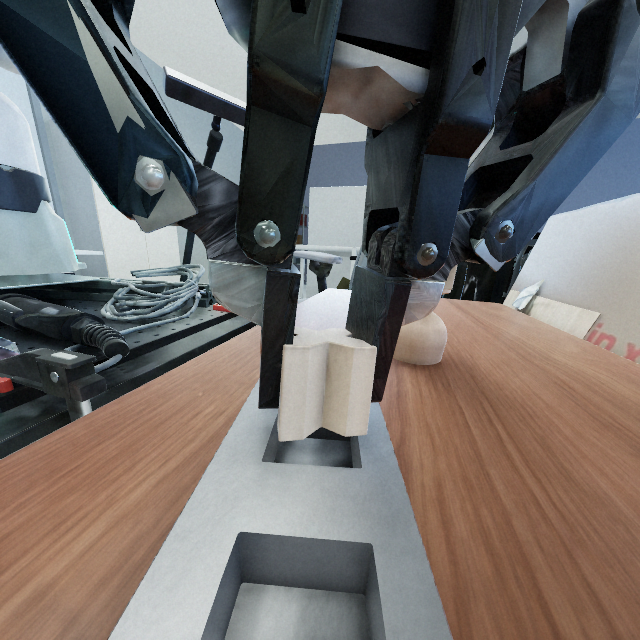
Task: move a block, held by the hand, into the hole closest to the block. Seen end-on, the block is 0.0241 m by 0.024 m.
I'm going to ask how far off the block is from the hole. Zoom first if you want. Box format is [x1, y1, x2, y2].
[210, 230, 440, 460]
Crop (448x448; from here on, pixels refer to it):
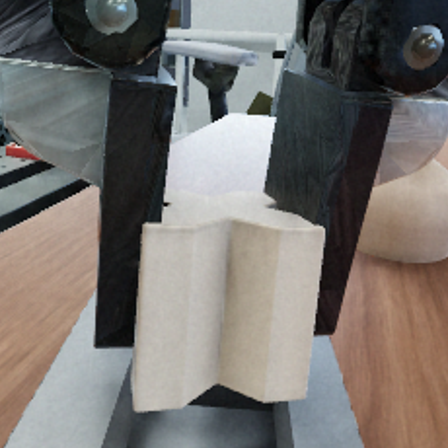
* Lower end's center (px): (206, 359)
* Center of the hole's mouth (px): (204, 389)
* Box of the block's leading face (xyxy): [126, 321, 307, 413]
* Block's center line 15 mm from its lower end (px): (214, 268)
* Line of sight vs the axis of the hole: 50°
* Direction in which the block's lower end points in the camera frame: [-0.08, 0.98, 0.16]
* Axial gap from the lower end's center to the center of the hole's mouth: 5.4 mm
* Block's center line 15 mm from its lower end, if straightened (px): (211, 272)

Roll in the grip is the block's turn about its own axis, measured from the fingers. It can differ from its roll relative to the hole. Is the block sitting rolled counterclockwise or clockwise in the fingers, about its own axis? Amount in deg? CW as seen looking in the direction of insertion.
1° clockwise

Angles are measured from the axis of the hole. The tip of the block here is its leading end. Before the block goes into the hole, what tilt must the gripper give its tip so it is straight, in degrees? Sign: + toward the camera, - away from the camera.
-7°

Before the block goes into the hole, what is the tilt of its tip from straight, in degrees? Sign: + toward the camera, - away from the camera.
+7°

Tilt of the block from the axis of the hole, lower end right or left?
Left

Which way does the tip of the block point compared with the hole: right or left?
Left

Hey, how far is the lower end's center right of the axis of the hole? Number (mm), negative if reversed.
0.1

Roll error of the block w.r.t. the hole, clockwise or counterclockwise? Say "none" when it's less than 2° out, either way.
Counterclockwise

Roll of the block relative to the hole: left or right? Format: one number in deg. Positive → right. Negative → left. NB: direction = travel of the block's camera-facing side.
15

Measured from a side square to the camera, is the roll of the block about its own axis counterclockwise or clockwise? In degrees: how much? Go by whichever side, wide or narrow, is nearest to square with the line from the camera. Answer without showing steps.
14° counterclockwise
